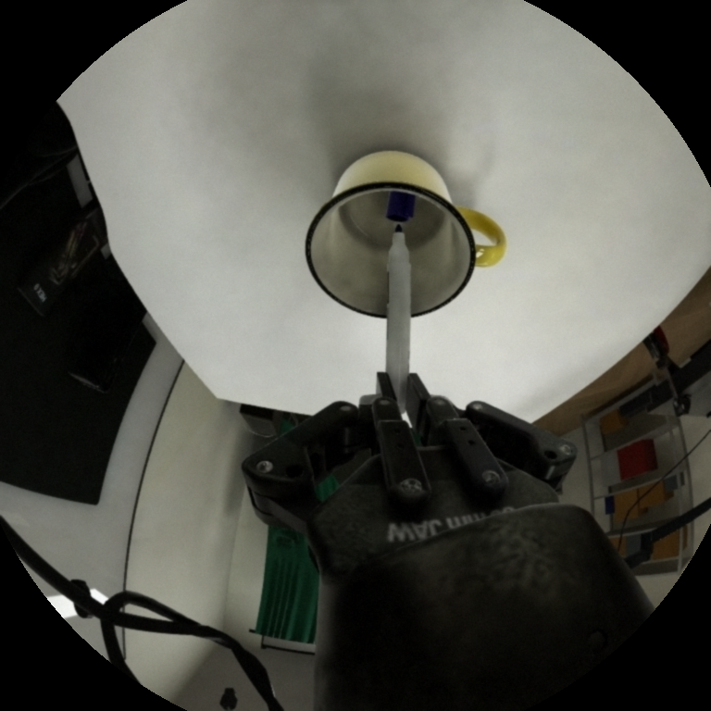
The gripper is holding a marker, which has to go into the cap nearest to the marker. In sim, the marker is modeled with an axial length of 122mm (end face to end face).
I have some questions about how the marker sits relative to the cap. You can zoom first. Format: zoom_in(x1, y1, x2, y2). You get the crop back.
zoom_in(360, 170, 460, 270)
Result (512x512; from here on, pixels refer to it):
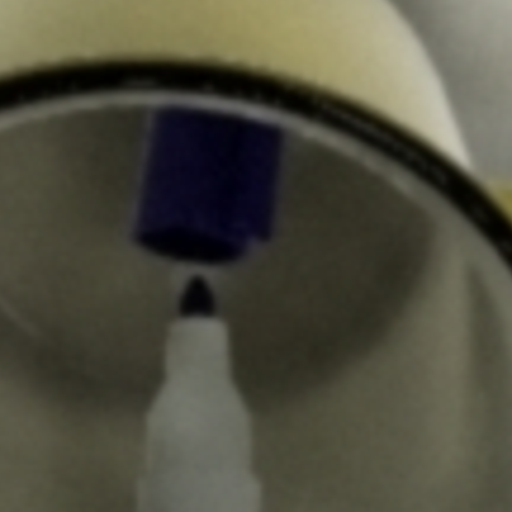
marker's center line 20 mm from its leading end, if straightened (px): (175, 421)

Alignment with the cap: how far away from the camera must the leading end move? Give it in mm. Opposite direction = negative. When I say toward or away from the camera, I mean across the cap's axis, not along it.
2.2

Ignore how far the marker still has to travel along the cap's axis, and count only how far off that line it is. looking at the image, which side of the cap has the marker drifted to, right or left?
right
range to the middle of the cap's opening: 18.8 cm
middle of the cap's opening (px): (189, 246)
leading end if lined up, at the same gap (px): (185, 278)
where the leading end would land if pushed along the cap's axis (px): (201, 242)

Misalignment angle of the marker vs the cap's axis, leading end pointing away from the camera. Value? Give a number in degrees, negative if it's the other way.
7

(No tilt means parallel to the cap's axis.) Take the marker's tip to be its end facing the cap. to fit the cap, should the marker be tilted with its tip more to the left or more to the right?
right

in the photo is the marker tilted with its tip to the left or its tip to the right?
left
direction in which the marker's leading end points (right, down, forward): [0.02, -1.00, -0.06]
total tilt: 11°
